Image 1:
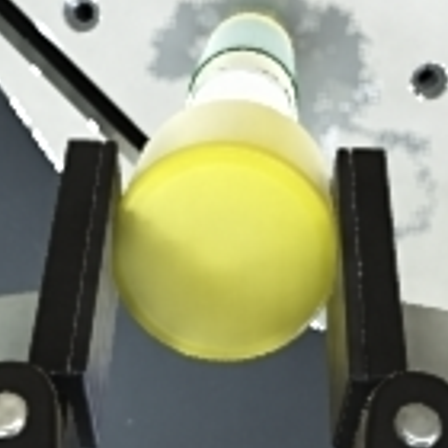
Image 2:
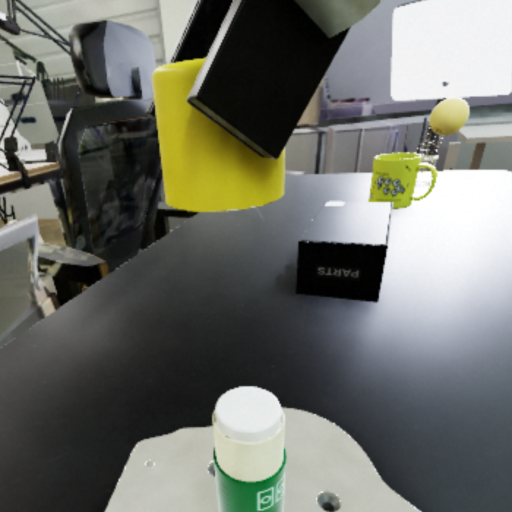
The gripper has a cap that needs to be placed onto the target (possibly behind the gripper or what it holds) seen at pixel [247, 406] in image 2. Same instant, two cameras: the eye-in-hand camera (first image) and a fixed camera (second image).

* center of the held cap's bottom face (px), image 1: (231, 193)
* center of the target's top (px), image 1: (239, 122)
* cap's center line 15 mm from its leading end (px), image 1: (227, 222)
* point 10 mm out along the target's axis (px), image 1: (238, 131)
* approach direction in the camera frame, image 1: [0.03, -0.23, 0.97]
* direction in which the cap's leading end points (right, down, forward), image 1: [0.03, -0.24, 0.97]
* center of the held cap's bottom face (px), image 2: (224, 196)
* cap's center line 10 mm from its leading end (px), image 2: (222, 156)
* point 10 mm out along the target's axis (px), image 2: (247, 385)
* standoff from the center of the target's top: 76 mm
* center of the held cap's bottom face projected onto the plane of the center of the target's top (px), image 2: (235, 409)
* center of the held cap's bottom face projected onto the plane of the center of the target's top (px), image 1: (243, 102)
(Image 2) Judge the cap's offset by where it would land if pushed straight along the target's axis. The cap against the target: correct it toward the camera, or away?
away
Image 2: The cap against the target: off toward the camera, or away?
toward the camera
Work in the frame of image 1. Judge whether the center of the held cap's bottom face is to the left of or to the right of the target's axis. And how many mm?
1 mm right
